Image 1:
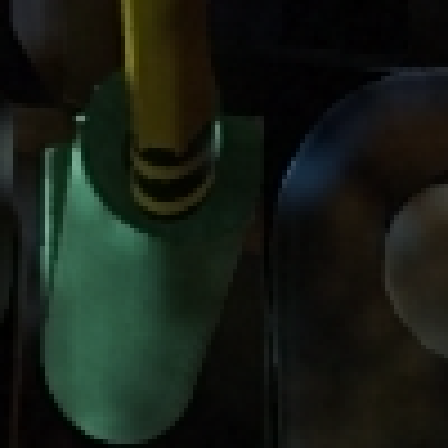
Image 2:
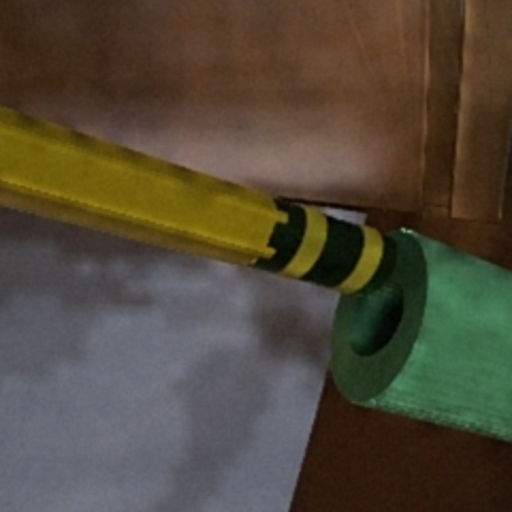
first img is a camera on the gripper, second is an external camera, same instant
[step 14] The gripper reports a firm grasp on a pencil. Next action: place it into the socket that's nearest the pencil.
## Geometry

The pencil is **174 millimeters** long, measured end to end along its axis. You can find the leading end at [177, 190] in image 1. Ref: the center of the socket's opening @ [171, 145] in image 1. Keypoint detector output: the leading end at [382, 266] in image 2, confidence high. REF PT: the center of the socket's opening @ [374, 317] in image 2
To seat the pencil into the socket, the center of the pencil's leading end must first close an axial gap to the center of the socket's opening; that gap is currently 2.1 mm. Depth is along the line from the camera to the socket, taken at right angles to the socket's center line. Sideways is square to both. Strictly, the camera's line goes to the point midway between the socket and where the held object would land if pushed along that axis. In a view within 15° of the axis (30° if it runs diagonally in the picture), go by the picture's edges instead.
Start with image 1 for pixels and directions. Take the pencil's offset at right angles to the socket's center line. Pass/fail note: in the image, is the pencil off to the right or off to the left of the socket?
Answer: Off to the right
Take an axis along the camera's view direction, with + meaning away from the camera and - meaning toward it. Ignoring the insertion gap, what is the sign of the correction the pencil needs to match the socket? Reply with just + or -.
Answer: +
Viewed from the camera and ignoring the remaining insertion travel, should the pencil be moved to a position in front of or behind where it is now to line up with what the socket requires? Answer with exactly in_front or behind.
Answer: behind
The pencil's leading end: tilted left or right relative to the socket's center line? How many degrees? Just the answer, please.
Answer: Right, 8°
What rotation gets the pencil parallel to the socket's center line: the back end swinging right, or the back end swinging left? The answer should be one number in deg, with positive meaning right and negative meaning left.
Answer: 8
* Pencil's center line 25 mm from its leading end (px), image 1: [172, 50]
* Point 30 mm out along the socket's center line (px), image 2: [87, 225]
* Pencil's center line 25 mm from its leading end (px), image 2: [146, 197]
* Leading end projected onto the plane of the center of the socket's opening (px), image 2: [398, 272]
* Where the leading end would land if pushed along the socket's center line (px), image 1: [174, 201]
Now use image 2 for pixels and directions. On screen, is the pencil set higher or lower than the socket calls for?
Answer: higher
